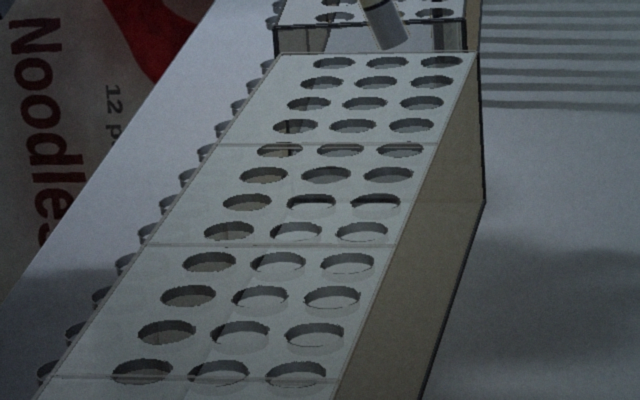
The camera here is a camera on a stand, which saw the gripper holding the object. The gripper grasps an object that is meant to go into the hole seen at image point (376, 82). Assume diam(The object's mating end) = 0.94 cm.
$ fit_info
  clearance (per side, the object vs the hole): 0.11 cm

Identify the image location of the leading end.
[395, 43]
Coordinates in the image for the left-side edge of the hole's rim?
[355, 84]
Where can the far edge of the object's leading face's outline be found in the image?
[395, 39]
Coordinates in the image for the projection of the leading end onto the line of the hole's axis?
[374, 44]
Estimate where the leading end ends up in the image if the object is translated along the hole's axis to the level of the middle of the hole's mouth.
[397, 82]
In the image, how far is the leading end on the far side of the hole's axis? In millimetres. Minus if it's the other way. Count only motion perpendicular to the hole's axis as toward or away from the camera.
-1
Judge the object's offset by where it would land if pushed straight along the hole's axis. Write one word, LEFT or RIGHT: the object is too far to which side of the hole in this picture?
RIGHT
